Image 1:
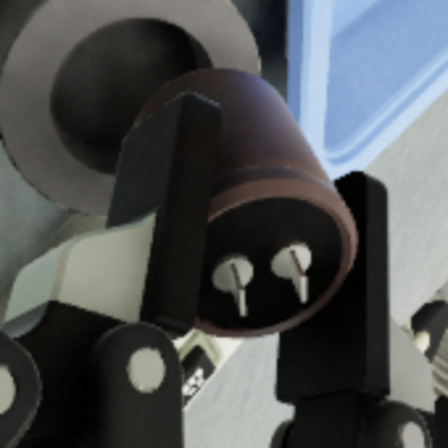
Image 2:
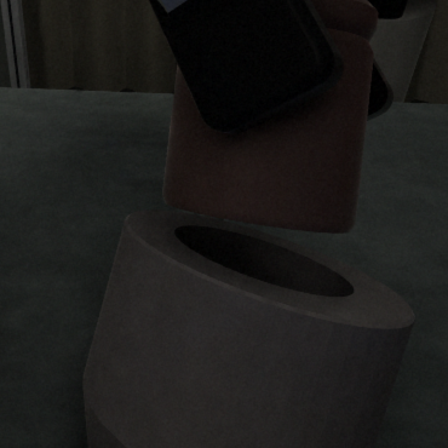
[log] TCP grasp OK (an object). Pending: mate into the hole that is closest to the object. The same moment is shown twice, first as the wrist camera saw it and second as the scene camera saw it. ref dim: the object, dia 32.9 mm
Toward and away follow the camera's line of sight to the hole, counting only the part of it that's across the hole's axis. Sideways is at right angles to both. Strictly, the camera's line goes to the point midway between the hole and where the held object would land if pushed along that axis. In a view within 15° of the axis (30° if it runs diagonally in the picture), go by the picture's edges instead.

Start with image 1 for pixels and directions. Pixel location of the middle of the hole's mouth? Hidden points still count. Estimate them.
(137,99)
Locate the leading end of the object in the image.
(210,138)
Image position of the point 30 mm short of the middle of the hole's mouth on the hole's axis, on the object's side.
(179,163)
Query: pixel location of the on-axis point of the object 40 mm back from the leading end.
(264,273)
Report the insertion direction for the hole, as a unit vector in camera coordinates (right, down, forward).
[-0.36, -0.36, 0.86]
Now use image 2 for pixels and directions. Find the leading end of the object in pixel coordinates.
(253,215)
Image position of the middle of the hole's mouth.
(260,257)
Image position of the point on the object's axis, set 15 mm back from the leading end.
(262,132)
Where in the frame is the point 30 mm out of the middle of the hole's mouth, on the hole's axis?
(302,112)
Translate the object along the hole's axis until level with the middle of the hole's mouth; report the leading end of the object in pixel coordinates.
(238,267)
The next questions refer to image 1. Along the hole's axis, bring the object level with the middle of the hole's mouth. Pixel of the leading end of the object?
(195,119)
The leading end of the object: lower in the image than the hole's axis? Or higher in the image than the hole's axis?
Lower
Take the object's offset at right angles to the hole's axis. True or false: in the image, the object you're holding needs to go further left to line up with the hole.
True
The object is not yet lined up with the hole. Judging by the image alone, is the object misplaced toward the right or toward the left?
Toward the right
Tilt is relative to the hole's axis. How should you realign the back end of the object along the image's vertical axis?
Tilt it up
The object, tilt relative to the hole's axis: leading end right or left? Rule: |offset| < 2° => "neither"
Right
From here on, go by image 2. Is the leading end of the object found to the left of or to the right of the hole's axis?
Left
